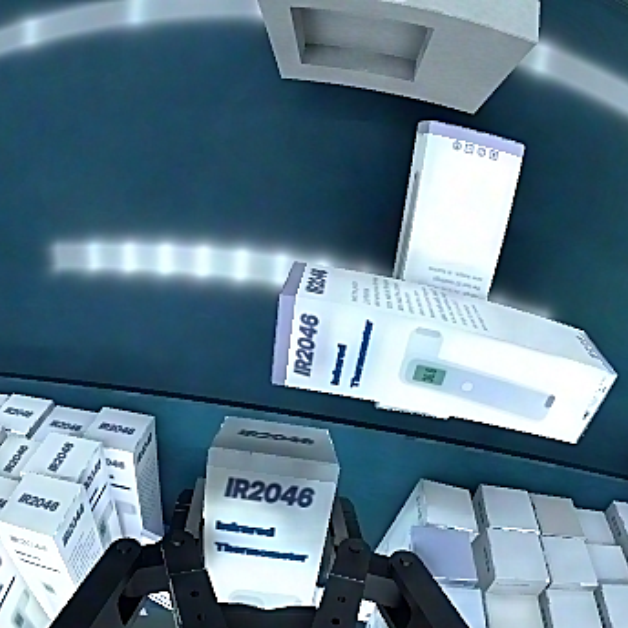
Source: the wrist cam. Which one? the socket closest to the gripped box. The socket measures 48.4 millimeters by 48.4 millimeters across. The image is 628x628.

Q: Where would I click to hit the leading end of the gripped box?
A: x=276, y=437
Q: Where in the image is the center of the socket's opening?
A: x=359, y=45
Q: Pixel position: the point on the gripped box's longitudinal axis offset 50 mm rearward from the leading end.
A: x=261, y=544
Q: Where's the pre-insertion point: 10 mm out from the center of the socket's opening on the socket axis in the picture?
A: x=355, y=65
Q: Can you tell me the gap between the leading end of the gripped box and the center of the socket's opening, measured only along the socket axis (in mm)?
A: 163.2 mm
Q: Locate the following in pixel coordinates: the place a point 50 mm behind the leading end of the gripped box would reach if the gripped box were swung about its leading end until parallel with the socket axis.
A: x=260, y=539
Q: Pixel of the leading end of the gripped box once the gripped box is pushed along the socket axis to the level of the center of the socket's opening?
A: x=344, y=42
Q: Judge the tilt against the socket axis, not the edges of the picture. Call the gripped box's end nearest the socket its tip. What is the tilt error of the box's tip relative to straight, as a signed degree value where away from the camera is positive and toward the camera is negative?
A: +4°
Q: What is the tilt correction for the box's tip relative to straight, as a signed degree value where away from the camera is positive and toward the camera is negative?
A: -4°
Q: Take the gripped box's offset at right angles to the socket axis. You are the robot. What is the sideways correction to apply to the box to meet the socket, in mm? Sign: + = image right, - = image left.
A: +5.7 mm
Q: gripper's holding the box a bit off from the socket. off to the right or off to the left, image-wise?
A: to the left
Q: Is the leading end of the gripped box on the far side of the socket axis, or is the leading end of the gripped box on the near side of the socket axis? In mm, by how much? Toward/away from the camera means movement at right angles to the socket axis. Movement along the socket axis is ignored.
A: Near side, 0.4 mm
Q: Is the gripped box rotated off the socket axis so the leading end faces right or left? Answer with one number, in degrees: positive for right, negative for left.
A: -1
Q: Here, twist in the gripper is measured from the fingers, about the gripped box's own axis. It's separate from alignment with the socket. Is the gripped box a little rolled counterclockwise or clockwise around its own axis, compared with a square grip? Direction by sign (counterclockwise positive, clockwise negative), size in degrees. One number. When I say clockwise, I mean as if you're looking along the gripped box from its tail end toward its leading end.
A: 3
